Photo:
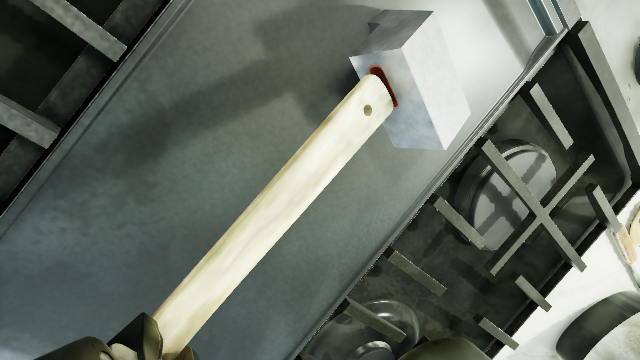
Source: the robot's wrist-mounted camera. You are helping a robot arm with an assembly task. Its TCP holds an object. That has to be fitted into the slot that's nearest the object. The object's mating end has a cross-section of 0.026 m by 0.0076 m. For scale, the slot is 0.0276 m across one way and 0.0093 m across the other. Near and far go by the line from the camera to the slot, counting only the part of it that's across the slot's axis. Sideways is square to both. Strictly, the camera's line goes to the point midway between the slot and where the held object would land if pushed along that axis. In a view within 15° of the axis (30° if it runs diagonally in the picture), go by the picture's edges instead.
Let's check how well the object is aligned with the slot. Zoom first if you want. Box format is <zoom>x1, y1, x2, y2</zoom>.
<zoom>280, 30, 500, 250</zoom>
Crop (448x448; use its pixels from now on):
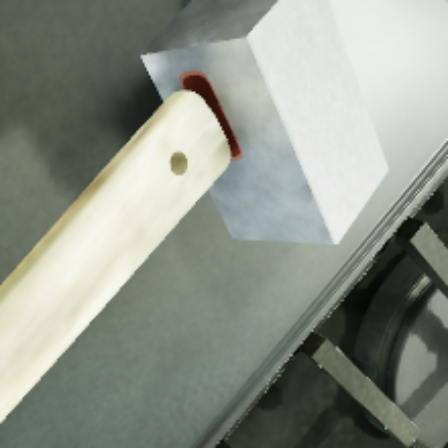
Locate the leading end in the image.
(209, 120)
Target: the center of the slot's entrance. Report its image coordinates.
(211, 117)
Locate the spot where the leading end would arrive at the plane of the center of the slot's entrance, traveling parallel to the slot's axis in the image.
(215, 113)
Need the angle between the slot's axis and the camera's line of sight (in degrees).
50°
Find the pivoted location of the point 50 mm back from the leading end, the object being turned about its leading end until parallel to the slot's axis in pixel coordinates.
(105, 240)
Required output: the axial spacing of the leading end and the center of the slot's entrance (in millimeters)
3.2 mm
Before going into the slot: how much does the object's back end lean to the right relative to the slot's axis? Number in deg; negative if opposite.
0
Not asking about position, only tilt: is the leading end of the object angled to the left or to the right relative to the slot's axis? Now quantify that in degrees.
0°
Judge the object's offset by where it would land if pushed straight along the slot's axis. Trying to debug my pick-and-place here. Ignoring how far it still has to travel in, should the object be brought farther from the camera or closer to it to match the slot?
Farther
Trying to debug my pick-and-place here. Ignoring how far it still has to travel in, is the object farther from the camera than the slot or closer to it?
Closer
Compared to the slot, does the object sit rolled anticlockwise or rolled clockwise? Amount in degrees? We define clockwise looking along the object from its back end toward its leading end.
Anticlockwise, 6°
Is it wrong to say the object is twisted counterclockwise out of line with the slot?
No
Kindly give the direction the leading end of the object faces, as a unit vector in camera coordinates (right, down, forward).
[0.59, -0.70, 0.42]
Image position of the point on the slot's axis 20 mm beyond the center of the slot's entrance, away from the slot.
(173, 162)
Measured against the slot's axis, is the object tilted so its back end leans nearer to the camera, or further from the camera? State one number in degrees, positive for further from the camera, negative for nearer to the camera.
0
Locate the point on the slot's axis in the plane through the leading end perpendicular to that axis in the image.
(205, 124)
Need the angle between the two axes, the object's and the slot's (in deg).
0°
